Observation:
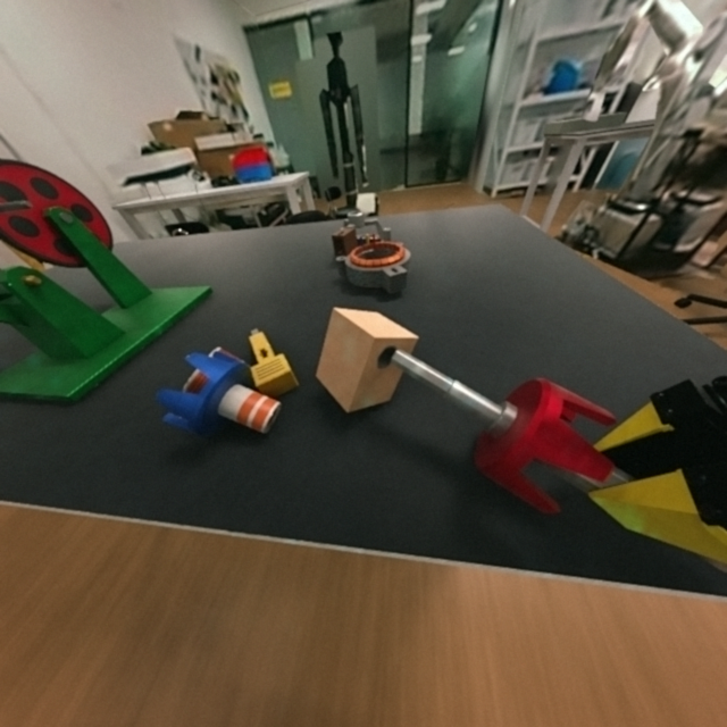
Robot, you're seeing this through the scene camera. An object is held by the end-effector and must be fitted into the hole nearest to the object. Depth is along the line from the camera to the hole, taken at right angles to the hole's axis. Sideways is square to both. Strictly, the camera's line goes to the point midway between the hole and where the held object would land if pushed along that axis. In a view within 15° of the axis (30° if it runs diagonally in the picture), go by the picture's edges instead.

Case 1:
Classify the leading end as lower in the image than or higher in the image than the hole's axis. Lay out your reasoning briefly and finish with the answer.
Leading end at (394, 355), hole at (386, 357)
Gap along the axis ≈ 4.4 mm
Pushed straight in, it lands at (389, 352)
Its miss has a component of 5.6 px toward the top of the picture
Scale that way ≈ 1.55 px/mm
Offset = 5.6 / 1.55 = 3.6 mm
So: Higher
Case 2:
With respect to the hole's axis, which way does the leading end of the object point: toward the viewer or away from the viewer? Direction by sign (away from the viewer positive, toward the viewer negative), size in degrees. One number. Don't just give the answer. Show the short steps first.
If it were straight, the object would be seen about 58° from end-on
It's seen about 78° from end-on
Its back end leans 78 - 58 = 20° away from the viewer, so its leading end points toward the viewer
So: -20
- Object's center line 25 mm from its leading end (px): (429, 376)
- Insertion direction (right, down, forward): [-0.61, -0.52, 0.60]
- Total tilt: 20°
